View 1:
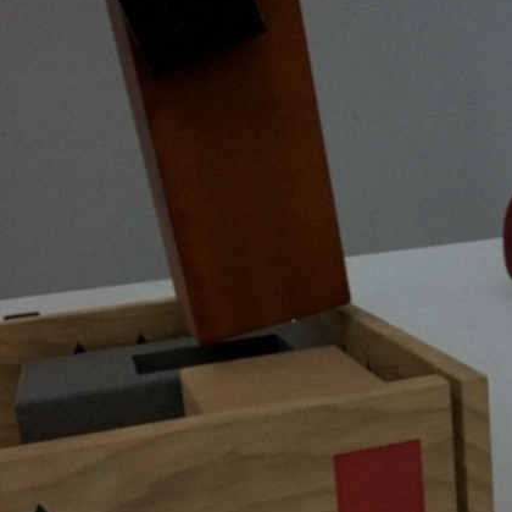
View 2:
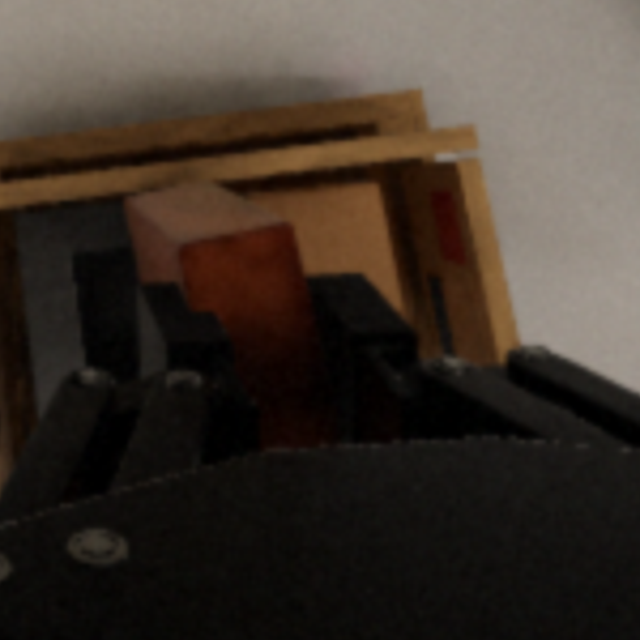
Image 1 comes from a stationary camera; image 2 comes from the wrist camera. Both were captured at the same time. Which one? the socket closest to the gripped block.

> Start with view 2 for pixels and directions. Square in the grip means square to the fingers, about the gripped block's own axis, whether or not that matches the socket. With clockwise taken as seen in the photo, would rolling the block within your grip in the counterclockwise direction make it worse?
Yes

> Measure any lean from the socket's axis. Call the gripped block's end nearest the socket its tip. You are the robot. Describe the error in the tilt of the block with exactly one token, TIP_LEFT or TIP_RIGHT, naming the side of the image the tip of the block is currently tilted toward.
TIP_LEFT

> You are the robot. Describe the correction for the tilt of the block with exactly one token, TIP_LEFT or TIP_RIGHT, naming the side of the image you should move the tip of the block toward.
TIP_RIGHT

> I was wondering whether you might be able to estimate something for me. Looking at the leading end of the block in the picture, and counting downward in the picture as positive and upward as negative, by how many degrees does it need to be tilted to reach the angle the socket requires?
+6°

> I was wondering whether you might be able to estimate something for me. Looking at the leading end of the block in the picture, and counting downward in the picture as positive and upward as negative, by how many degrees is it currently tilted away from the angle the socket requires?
-6°

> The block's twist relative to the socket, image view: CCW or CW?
CCW

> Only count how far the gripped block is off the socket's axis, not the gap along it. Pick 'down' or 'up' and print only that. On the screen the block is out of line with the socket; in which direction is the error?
up

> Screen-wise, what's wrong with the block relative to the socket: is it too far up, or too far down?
It's too far up on the screen.

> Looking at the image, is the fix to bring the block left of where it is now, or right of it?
The fix is to bring it left.

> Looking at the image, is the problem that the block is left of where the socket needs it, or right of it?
It's right of it.

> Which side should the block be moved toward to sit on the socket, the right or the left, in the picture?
left
